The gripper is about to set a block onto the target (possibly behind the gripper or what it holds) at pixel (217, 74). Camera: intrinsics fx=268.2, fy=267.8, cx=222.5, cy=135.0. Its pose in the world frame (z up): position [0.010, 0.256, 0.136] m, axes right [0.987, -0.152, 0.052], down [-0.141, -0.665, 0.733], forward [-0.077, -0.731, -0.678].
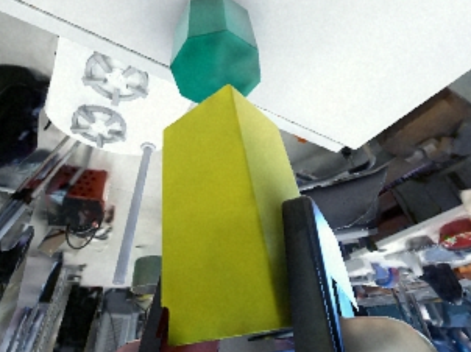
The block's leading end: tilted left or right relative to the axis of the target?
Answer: left

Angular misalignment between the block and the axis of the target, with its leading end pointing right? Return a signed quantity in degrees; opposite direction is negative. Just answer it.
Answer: -4

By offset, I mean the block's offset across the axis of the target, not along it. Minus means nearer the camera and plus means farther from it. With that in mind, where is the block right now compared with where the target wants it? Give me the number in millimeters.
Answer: +1.8 mm

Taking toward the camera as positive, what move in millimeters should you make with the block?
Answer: 1.8 mm
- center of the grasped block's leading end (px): (221, 127)
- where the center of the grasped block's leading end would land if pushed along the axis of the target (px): (218, 78)

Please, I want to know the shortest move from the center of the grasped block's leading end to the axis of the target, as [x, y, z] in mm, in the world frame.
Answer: [-0.2, 1.8, 0.0]
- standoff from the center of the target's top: 29.6 mm

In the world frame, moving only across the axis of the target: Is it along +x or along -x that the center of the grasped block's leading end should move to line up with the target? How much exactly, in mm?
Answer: -x, 0.2 mm

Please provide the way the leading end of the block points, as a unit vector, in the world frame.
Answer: [-0.06, 0.11, -0.99]
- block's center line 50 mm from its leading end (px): (247, 283)

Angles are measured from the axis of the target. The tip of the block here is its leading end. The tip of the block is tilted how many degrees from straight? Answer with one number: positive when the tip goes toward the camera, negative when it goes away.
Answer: +6°

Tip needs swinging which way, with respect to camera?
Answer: Away from the camera.

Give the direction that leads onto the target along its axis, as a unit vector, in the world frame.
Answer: [0.00, 0.00, -1.00]

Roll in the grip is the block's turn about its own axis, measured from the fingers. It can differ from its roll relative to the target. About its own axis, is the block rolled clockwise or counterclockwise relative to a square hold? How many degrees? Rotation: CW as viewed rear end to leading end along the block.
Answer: counterclockwise, 6°

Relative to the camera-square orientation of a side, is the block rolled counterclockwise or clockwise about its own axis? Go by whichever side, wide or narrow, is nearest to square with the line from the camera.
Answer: counterclockwise
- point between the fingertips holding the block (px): (249, 234)
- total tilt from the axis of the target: 7°
